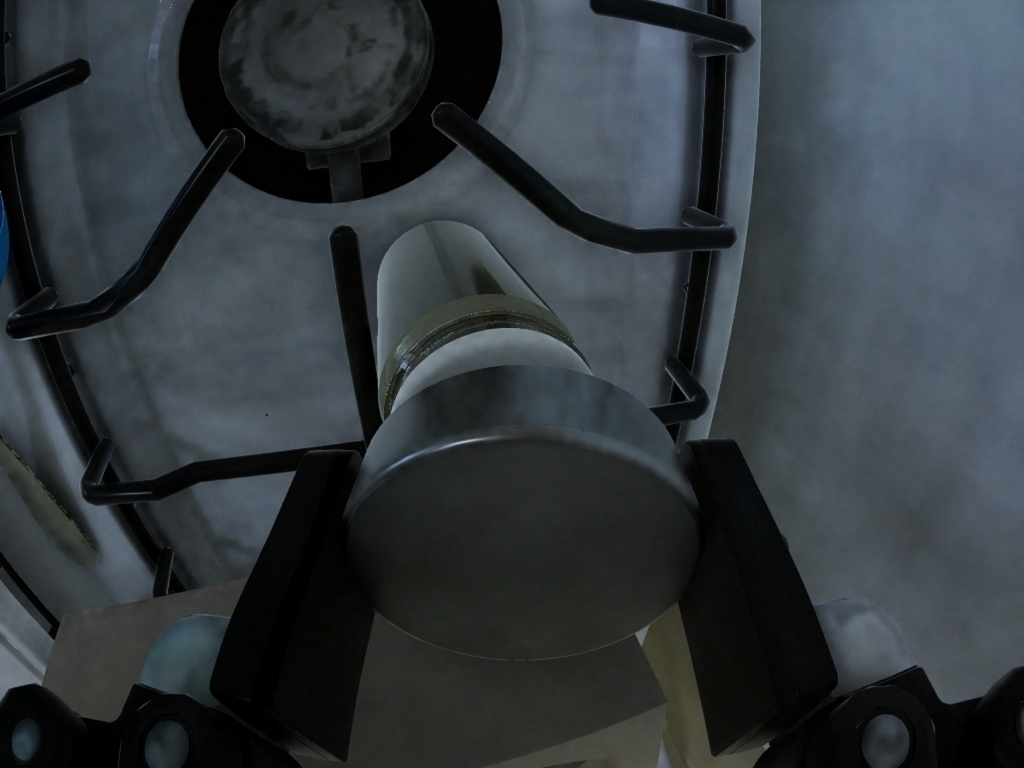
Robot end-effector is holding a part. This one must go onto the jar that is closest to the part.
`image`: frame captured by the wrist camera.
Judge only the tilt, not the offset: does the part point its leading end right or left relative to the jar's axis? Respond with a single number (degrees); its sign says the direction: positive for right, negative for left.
+14

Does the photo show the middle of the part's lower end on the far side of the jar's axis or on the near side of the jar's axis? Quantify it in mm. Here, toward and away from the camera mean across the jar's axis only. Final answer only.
near side, 5 mm

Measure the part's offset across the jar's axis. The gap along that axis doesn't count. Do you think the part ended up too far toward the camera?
Yes
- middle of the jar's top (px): [502, 440]
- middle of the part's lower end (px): [521, 504]
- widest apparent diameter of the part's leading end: 318 px
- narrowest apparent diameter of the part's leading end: 231 px
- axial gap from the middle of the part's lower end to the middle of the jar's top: 21 mm
